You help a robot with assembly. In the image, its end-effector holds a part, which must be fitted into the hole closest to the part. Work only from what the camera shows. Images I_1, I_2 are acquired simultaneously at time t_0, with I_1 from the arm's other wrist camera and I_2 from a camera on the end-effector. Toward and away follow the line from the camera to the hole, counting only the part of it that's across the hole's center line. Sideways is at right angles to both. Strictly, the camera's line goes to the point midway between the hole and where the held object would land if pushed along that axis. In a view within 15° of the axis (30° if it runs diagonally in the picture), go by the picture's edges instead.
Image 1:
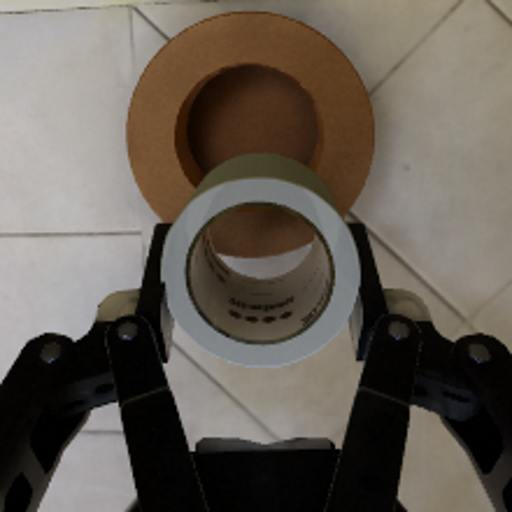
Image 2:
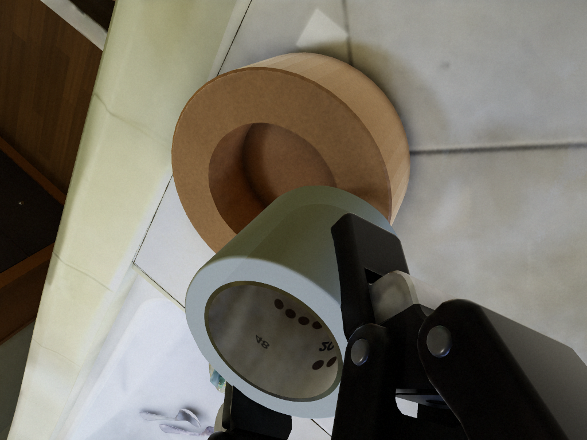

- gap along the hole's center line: 12 mm
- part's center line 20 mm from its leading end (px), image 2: [306, 287]
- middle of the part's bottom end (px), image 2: [327, 256]
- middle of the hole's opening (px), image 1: [248, 139]

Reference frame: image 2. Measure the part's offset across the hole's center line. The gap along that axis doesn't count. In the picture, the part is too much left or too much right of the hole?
Too much right
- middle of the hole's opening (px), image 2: [269, 194]
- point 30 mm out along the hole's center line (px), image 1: [243, 150]
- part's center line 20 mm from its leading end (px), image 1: [260, 244]
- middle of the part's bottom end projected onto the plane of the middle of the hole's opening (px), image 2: [337, 239]
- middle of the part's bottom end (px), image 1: [261, 227]

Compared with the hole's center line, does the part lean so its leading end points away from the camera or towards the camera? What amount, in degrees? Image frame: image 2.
1° away
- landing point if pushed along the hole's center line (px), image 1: [262, 219]
